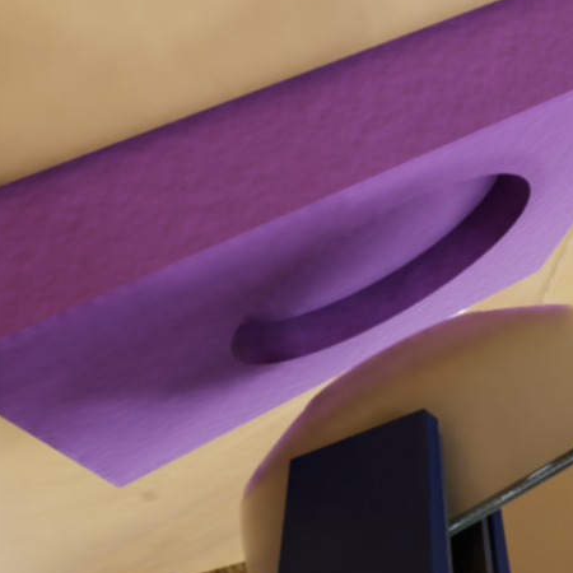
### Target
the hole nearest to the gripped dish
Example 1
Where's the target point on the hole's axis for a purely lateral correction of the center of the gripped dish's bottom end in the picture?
(436, 360)
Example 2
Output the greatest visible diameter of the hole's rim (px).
341
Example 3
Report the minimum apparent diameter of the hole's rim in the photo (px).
95
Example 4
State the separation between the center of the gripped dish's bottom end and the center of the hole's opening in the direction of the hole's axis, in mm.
25
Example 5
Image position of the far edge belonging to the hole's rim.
(404, 311)
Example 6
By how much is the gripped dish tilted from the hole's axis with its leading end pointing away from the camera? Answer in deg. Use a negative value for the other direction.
0
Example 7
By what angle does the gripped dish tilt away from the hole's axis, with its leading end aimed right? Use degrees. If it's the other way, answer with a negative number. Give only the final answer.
1
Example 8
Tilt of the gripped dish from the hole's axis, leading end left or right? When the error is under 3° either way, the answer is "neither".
neither
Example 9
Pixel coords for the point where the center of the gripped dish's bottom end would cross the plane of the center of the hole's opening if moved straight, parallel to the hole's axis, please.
(344, 270)
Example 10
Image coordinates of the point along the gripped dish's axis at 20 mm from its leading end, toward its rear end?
(442, 449)
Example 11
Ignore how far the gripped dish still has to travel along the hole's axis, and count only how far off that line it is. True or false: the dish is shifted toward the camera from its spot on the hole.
True
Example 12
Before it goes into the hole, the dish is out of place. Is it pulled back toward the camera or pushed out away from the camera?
Pulled back
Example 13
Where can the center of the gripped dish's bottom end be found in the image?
(397, 365)
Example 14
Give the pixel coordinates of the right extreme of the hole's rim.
(530, 193)
